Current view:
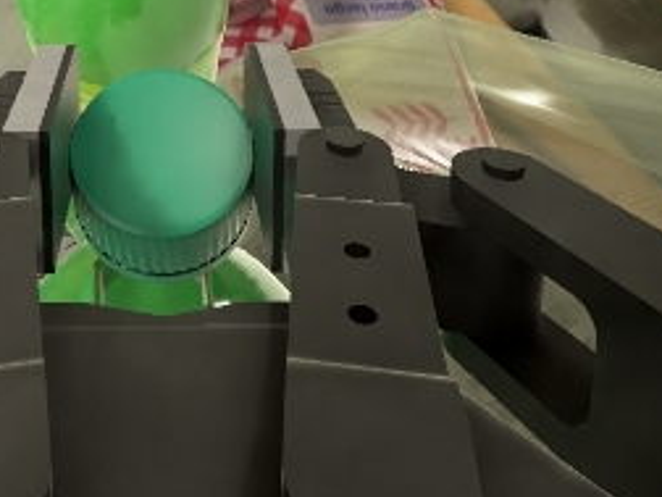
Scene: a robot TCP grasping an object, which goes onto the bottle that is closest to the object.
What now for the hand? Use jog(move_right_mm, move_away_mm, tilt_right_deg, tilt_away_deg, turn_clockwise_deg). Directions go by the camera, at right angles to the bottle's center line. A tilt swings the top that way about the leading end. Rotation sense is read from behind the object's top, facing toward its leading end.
jog(-2.7, -0.1, 0, 4, 0)
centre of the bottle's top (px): x=152, y=283
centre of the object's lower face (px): x=162, y=191
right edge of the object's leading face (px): x=252, y=186
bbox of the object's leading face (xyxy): [73, 111, 252, 283]
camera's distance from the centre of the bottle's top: 18.8 cm
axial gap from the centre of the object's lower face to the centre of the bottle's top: 35.9 mm
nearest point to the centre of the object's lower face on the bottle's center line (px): x=147, y=192
